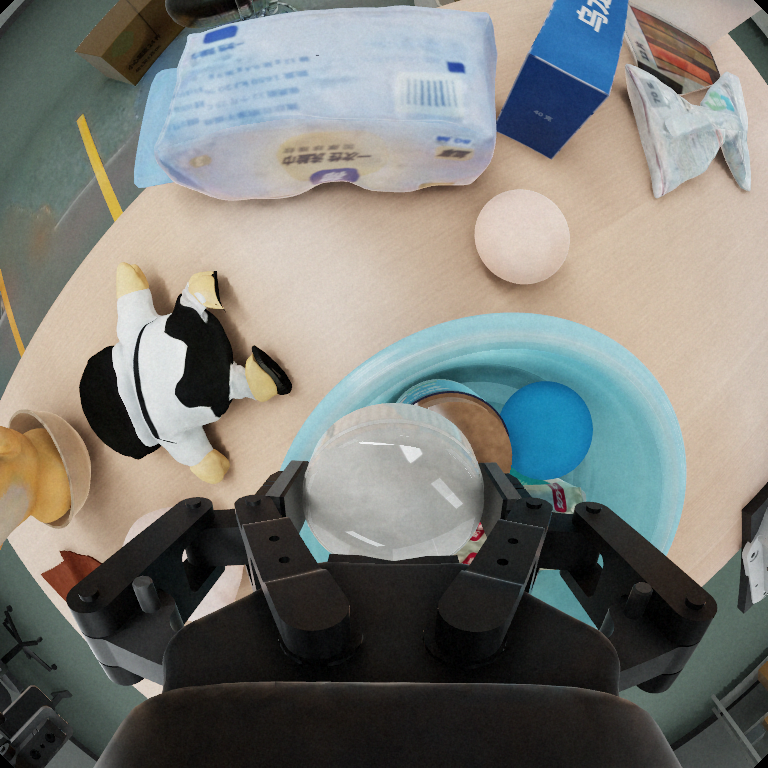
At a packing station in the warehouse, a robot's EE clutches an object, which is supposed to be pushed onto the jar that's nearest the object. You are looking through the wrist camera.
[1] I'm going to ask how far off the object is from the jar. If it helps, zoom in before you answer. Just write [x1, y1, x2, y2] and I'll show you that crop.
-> [230, 260, 620, 650]
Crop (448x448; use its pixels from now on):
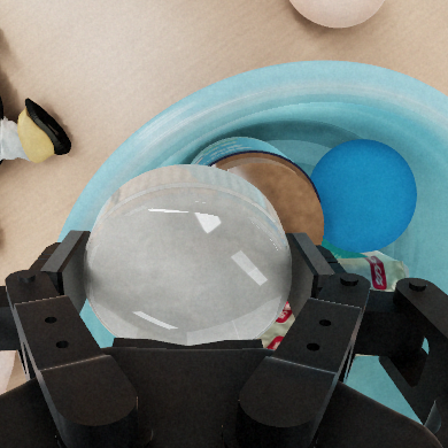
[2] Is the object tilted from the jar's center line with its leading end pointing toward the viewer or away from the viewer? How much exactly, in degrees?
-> 11° toward
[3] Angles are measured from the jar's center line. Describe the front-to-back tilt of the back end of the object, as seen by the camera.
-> Leaning away from the camera
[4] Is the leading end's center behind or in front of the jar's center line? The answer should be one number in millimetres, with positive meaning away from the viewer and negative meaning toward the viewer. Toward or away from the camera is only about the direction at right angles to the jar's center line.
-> -9.0
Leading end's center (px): (187, 252)
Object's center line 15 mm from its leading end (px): (187, 277)
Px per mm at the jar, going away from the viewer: 2.1
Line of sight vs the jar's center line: 22°
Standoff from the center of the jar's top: 28.5 mm
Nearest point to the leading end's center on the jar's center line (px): (266, 259)
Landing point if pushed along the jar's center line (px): (188, 227)
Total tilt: 11°
